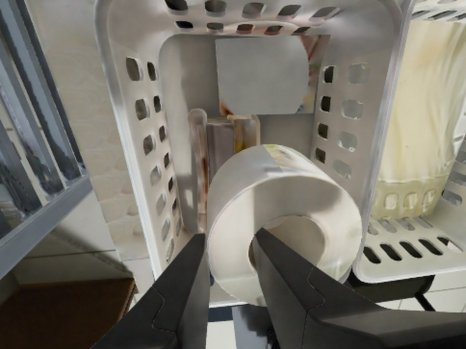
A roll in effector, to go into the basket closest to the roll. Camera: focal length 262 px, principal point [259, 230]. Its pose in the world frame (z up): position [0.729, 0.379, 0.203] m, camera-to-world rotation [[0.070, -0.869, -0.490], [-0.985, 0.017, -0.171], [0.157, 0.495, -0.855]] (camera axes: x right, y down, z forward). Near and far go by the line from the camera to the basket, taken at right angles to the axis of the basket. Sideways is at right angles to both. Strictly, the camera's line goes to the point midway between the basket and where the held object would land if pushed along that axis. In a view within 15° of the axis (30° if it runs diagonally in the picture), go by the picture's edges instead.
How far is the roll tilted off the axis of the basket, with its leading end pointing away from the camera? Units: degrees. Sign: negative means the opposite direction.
-1

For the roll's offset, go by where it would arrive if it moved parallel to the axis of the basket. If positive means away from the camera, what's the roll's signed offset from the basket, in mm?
+7.8 mm

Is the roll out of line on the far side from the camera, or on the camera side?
On the far side from the camera, 7.8 mm.

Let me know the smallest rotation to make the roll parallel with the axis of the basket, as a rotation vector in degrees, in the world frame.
[-1, 1, 0]

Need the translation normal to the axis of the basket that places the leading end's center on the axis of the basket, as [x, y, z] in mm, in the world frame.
[7.2, 3.0, 0.0]

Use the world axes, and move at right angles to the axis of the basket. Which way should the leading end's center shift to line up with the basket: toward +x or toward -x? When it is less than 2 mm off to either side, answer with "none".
+x

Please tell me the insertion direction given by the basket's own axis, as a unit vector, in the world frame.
[0.00, 0.00, -1.00]

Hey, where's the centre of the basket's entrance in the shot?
[260, 188]

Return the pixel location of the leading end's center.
[266, 204]

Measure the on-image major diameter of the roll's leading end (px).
118

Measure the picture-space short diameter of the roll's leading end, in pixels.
105

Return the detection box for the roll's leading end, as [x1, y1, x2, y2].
[206, 144, 322, 252]

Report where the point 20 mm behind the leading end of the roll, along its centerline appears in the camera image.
[275, 223]

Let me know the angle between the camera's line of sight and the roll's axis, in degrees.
27

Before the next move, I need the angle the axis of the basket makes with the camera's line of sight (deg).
23

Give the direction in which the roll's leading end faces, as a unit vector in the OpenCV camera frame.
[-0.17, -0.51, 0.84]

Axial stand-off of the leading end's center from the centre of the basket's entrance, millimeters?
3.8 mm

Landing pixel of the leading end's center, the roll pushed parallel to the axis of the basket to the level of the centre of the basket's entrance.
[265, 201]
